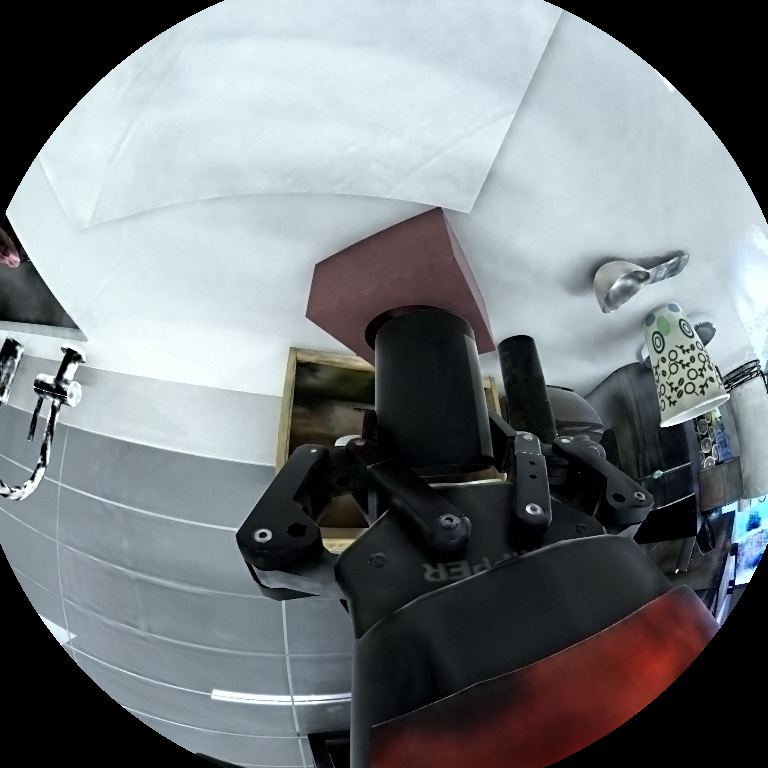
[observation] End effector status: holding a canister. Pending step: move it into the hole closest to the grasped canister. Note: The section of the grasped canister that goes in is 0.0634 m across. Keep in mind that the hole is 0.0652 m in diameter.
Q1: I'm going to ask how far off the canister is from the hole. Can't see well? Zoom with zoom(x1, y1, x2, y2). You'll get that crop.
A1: zoom(270, 270, 570, 570)
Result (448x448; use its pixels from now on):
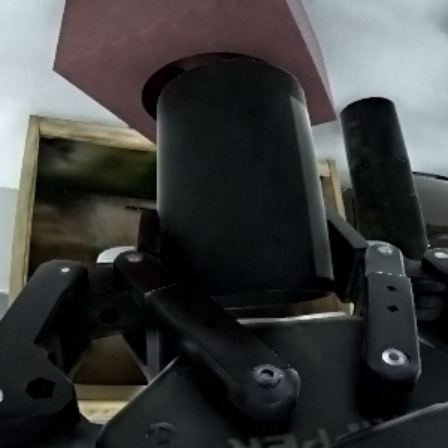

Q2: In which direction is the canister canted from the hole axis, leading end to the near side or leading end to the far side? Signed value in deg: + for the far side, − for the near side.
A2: -1

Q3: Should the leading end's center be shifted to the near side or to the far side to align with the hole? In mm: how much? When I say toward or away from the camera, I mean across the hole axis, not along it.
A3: 4 mm to the far side

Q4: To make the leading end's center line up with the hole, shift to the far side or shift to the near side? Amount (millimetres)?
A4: 4 mm to the far side

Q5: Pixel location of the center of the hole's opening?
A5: (215, 99)

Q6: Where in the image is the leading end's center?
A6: (230, 101)

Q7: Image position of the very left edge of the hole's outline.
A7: (142, 105)

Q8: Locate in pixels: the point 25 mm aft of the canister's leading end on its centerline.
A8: (235, 154)

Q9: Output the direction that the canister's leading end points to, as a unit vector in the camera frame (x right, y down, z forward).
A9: [-0.02, -0.92, 0.39]

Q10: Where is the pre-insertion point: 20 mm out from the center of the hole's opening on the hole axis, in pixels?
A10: (218, 139)

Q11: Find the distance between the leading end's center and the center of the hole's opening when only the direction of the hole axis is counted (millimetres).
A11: 4

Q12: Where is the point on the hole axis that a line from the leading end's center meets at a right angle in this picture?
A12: (216, 107)
